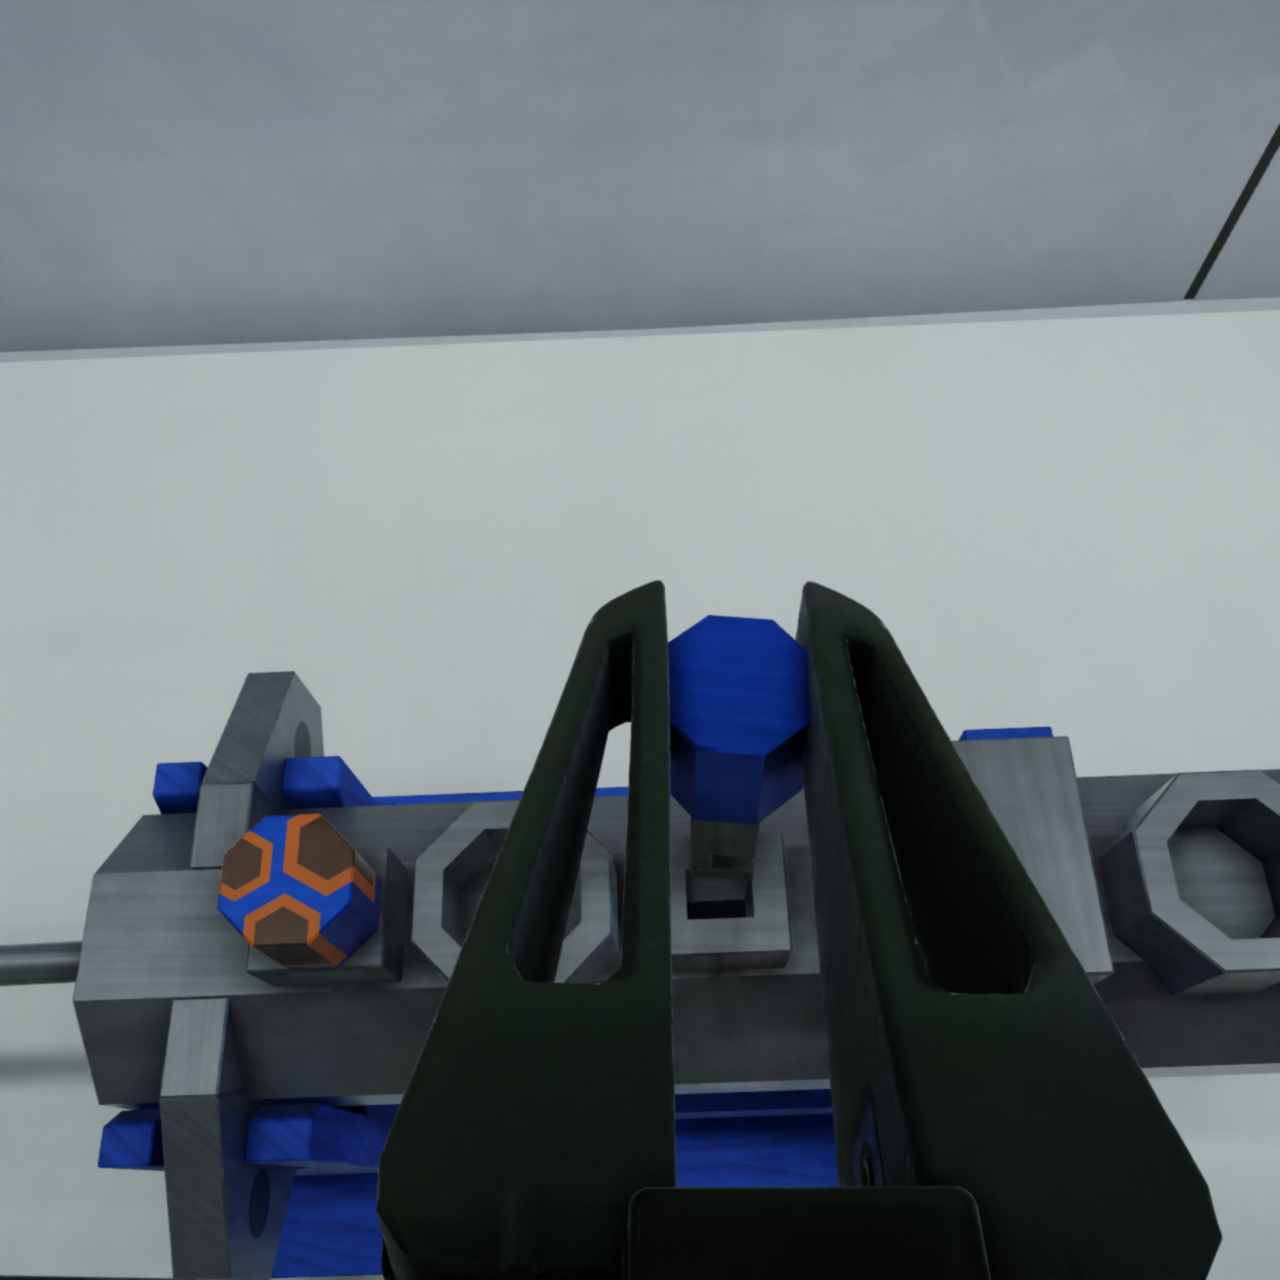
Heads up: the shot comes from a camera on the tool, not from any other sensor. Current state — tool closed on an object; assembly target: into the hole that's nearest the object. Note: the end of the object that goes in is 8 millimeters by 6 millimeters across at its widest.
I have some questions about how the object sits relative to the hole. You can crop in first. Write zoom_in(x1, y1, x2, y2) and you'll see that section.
zoom_in(590, 730, 830, 970)
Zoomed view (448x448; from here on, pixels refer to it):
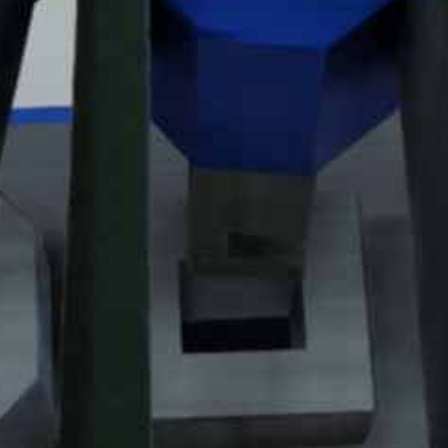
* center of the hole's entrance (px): (241, 303)
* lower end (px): (247, 237)
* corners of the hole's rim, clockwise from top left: (176, 258), (300, 253), (307, 349), (181, 354)
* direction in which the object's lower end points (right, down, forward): [0.03, 0.56, 0.83]
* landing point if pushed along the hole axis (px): (245, 258)
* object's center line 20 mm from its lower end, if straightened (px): (255, 152)
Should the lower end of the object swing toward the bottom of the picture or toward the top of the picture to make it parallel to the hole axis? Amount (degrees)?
up, 9 degrees
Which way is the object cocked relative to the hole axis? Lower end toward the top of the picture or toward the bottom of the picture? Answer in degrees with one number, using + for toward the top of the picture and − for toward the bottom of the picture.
-9
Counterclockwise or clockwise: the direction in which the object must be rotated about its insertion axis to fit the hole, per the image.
counterclockwise
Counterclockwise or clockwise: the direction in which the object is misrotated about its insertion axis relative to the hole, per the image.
clockwise
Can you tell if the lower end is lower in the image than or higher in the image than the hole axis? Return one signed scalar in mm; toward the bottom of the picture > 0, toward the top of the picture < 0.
-3
